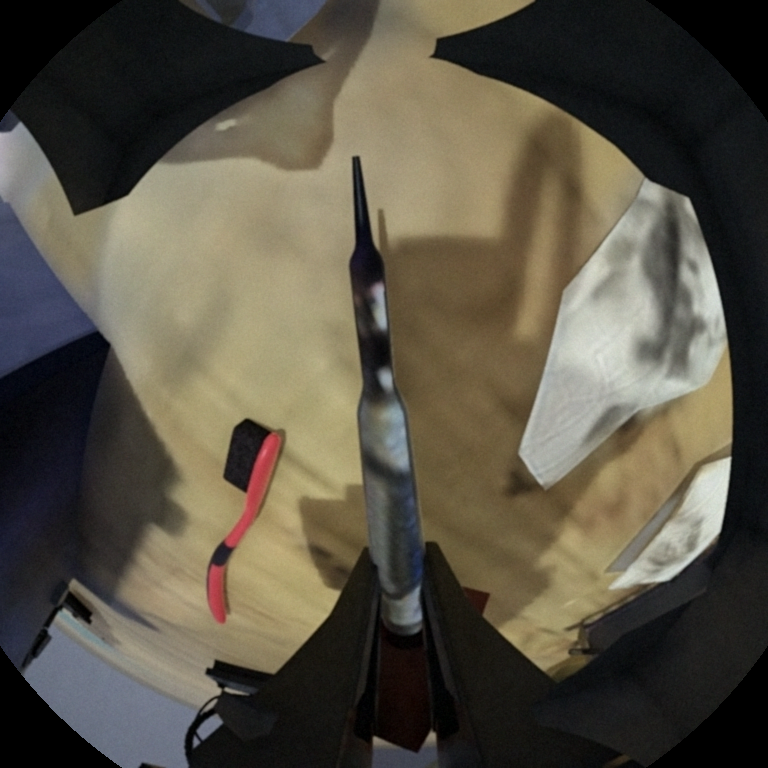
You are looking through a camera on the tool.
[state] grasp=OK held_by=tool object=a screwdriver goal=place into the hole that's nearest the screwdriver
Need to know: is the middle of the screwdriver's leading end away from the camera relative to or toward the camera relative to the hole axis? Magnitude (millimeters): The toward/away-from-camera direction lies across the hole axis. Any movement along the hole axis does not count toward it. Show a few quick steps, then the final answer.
Leading end at [404, 617], hole at [407, 627]
Gap along the axis ≈ 1.1 mm
Pushed straight in, it lands at [404, 618]
Its miss has a component of 9.5 px away from the camera
Scale that way ≈ 2.12 px/mm
Offset = 9.5 / 2.12 = 4.5 mm
Answer: Away, 4.5 mm

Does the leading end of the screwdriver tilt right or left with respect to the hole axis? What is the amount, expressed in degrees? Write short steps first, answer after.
Leading end at [404, 617]
50 mm back along its center line: [396, 546]
If it were straight, that would be at [396, 546]
The difference has a component of 0.4 px right
At about 3.53 px/mm, that's 0.4 / 3.53 = 0.1 mm
Its tail end leans asin(0.1 / 50) = 0° that way
Answer: 0 deg

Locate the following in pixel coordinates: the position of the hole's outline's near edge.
[409, 649]

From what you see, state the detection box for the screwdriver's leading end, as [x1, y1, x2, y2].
[383, 599, 426, 635]

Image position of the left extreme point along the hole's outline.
[381, 630]

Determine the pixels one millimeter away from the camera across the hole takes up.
2.2

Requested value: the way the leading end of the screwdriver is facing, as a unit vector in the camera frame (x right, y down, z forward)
[0.09, 0.91, 0.39]

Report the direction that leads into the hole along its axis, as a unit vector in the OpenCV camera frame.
[0.09, 0.91, 0.39]
